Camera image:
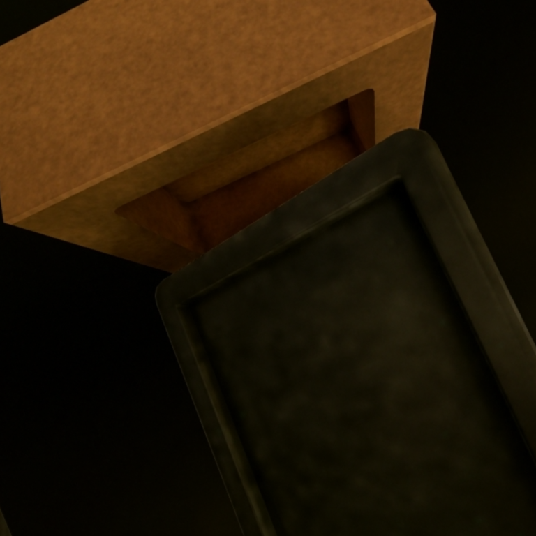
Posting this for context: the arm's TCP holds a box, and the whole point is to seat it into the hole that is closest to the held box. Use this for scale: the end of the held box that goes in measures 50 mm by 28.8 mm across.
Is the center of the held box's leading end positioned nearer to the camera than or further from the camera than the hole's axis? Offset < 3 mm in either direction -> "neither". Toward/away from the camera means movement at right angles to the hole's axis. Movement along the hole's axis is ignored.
Nearer
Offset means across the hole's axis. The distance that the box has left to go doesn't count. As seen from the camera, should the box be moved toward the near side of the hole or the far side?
far
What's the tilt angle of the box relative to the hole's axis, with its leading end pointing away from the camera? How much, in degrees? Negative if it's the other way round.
-7.5
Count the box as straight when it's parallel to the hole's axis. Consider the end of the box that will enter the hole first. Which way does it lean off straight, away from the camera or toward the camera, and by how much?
Toward the camera, 7.5°
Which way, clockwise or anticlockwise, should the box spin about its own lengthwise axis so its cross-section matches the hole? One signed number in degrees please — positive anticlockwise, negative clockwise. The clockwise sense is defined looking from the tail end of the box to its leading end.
-20.2
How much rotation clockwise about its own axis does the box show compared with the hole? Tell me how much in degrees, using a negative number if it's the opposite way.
-20.2
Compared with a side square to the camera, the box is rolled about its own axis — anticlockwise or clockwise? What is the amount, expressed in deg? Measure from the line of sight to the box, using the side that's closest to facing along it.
Anticlockwise, 26.3 degrees
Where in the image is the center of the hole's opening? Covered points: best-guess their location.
(268, 189)
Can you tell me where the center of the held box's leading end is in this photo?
(303, 227)
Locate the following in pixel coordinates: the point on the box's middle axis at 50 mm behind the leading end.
(421, 513)
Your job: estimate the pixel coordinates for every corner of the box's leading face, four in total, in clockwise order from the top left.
(145, 287), (415, 114), (443, 173), (254, 275)
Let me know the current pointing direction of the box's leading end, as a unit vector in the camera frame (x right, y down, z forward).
[-0.39, -0.91, 0.13]
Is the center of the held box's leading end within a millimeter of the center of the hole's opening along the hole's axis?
No
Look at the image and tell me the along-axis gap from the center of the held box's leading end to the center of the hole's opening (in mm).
14.8 mm
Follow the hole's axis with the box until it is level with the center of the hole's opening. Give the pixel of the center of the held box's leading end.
(275, 159)
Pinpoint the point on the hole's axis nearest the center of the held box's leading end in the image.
(292, 250)
